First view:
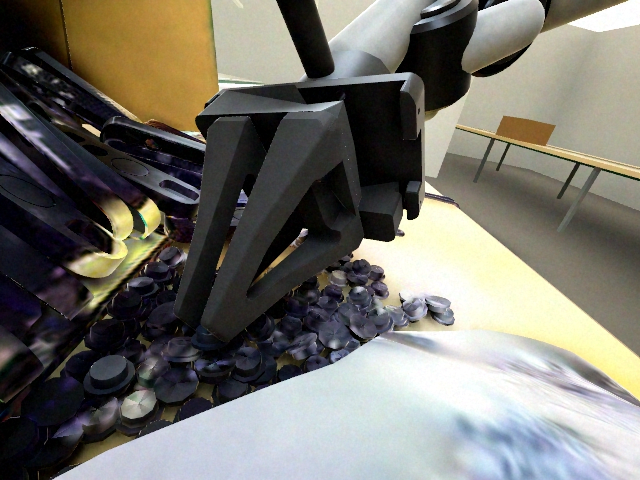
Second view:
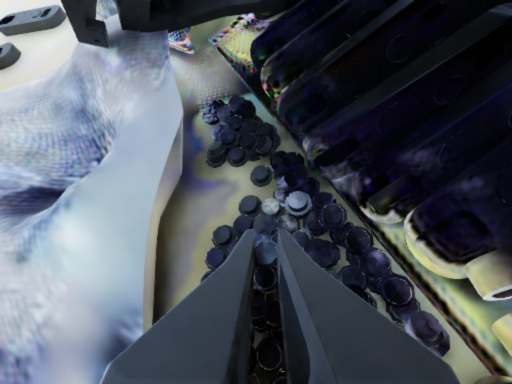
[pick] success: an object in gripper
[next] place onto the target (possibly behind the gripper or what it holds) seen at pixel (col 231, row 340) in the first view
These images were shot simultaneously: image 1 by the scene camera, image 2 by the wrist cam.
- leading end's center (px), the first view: [211, 340]
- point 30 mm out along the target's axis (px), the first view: [237, 275]
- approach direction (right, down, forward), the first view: [-0.19, 0.88, 0.44]
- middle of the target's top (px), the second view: [264, 276]
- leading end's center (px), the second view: [265, 253]
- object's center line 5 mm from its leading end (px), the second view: [265, 252]
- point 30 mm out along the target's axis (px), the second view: [247, 262]
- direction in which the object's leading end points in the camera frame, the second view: [0.00, 0.28, 0.96]
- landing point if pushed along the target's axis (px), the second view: [268, 256]
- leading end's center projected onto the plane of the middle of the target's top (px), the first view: [210, 352]
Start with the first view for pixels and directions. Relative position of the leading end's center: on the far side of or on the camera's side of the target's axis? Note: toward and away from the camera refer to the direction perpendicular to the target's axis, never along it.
camera's side
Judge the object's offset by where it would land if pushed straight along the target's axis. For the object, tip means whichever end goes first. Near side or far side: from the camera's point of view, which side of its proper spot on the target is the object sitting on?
Near side
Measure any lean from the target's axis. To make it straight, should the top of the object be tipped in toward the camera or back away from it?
It should be tipped 16.9 degrees in toward the camera.
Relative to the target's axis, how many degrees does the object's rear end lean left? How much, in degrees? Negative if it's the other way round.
2.9
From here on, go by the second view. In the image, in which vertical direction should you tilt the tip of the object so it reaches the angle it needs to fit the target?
Down
